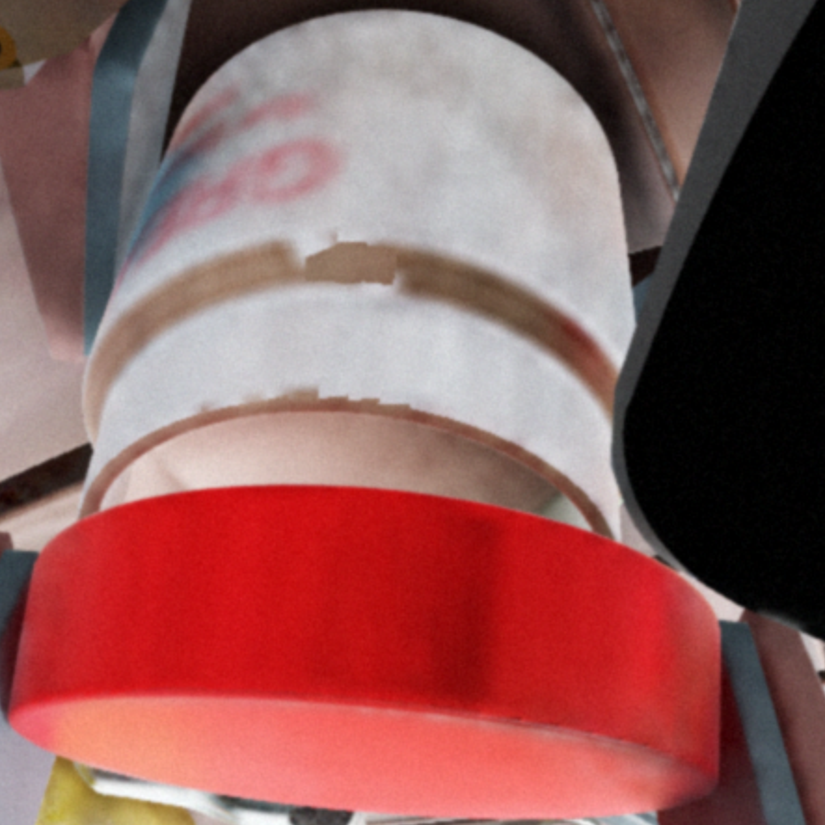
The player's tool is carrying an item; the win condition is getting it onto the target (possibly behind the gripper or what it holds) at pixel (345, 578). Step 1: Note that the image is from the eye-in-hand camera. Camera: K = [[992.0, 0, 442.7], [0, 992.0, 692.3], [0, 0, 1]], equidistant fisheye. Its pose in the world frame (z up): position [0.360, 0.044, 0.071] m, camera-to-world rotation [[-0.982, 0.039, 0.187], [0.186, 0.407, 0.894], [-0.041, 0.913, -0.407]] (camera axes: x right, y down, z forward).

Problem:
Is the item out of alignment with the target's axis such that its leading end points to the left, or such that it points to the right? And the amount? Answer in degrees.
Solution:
1 degree right
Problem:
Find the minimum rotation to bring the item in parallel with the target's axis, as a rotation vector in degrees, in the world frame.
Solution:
[10, -4, 0]
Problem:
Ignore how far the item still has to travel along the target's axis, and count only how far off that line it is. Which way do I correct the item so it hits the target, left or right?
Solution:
left
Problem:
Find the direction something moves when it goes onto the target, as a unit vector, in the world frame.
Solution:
[0.00, 0.00, -1.00]
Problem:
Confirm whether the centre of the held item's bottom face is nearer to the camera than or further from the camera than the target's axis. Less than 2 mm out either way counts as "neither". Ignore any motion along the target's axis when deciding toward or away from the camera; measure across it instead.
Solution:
nearer
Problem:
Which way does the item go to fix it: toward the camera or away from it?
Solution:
Away from the camera, 7.4 mm.
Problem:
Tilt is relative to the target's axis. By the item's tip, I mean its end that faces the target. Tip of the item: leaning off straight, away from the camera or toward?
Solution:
Toward
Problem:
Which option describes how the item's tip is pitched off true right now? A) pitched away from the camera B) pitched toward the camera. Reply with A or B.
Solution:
B
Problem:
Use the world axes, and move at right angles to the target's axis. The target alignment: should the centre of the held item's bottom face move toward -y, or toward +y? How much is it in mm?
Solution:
6.2 mm +y
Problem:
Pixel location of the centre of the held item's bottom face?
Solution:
(374, 626)
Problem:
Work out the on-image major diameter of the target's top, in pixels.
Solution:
547
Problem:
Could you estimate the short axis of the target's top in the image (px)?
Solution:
287
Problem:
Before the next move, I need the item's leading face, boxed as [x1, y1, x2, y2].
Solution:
[35, 481, 719, 703]
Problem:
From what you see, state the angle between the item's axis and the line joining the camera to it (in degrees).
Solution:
73
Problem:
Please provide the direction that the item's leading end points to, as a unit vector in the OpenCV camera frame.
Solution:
[0.07, -0.97, 0.23]
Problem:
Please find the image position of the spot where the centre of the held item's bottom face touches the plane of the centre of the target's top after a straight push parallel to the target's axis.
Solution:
(381, 539)
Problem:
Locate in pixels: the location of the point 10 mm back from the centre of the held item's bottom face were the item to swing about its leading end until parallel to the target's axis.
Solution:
(365, 739)
